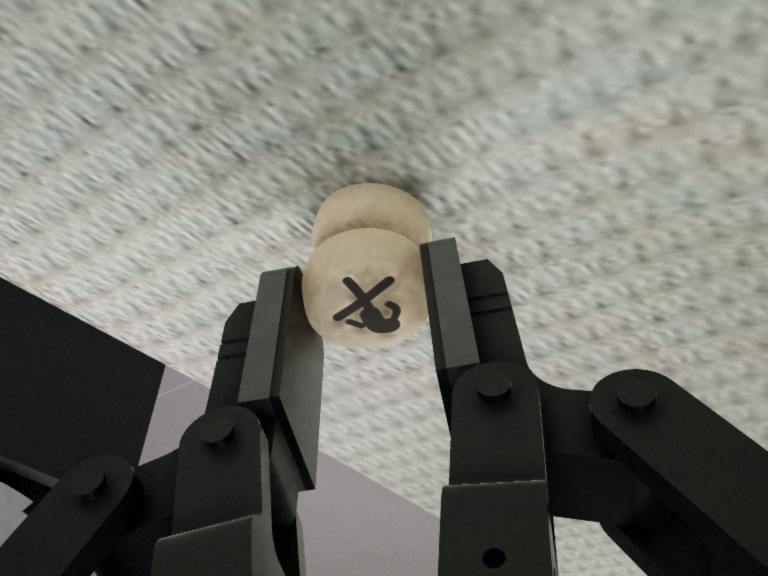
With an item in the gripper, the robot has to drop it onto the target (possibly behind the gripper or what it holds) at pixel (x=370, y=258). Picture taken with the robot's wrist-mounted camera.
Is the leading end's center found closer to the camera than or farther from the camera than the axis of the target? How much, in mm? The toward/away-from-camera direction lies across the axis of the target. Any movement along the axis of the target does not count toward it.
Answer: Closer, 6 mm
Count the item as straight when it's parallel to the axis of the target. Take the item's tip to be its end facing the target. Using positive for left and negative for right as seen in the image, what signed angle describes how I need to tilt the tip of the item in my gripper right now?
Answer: -7°
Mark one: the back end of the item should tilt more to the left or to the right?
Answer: left
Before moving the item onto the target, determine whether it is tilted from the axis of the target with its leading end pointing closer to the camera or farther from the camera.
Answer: Farther
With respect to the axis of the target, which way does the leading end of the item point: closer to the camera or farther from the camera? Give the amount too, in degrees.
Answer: Farther, 8°
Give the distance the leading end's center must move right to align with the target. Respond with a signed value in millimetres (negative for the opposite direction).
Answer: +1
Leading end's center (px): (366, 270)
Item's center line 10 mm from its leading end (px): (368, 307)
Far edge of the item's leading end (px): (362, 312)
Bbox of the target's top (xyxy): [313, 219, 426, 292]
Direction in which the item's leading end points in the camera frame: [-0.06, -0.71, 0.70]
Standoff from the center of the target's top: 8 mm
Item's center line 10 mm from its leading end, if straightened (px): (361, 312)
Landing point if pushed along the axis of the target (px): (369, 239)
